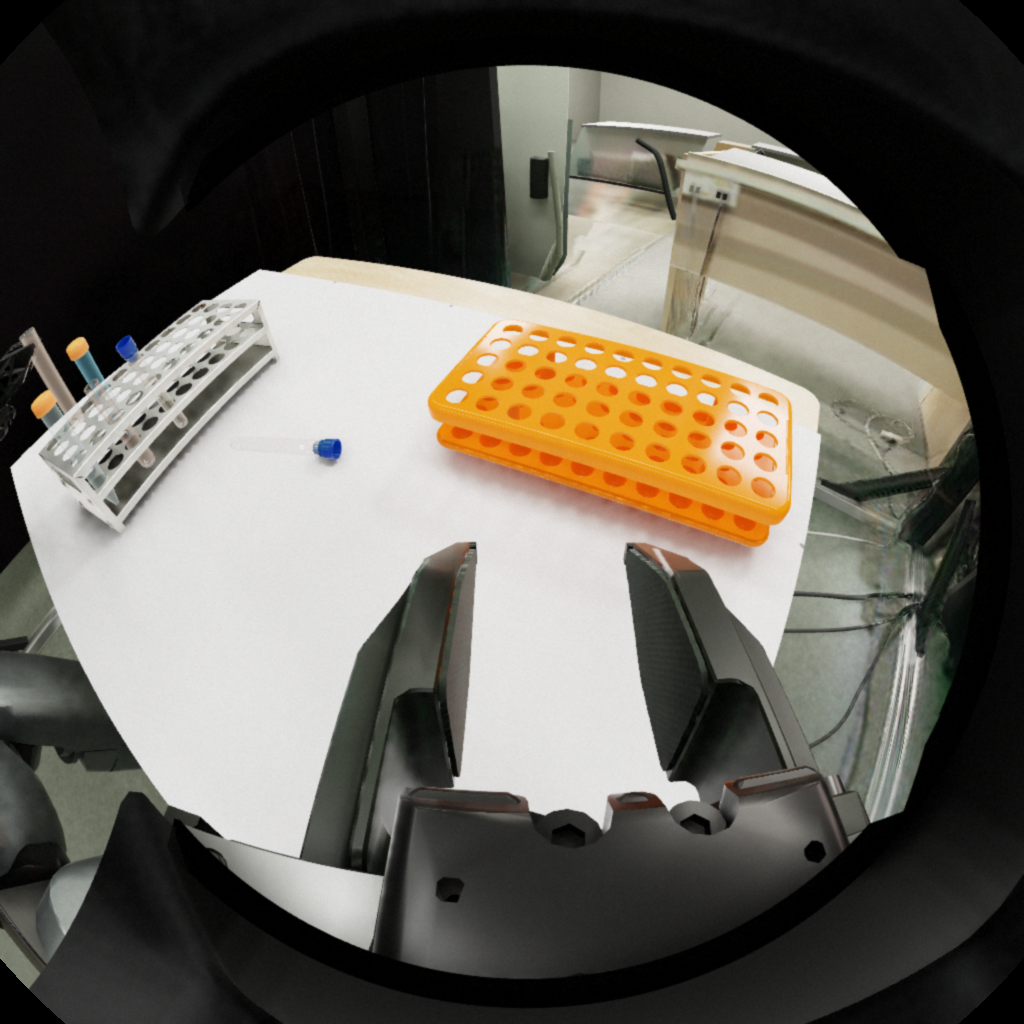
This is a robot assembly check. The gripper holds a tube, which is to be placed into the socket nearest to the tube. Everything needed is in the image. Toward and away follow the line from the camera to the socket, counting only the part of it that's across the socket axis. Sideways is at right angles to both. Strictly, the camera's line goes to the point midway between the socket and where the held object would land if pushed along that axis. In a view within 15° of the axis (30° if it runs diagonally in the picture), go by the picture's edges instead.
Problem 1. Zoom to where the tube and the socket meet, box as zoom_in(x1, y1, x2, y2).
zoom_in(40, 370, 140, 470)
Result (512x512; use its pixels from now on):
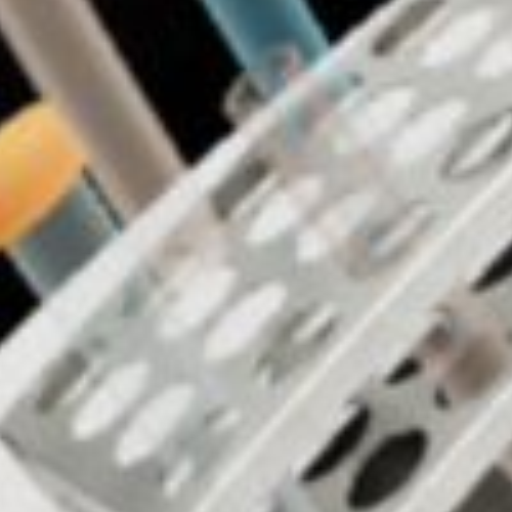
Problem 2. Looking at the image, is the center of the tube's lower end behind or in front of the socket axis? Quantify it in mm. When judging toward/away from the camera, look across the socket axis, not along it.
Can't tell exactly from this view: probably between 13.0 mm in front and 2.0 mm in front. A closer look or another angle would help.
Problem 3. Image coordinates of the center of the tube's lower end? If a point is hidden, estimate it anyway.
(209,281)
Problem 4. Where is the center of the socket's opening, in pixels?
(197,300)
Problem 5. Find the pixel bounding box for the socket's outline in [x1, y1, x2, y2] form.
[159, 262, 235, 339]
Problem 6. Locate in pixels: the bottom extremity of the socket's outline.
(160,336)
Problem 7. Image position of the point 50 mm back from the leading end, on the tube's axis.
(67,54)
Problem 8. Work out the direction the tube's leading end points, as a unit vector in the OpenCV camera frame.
[0.02, 0.63, 0.78]
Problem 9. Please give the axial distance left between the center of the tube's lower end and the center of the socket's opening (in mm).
2.4 mm
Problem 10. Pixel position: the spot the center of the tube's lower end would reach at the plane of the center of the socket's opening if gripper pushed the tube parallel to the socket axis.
(216,291)
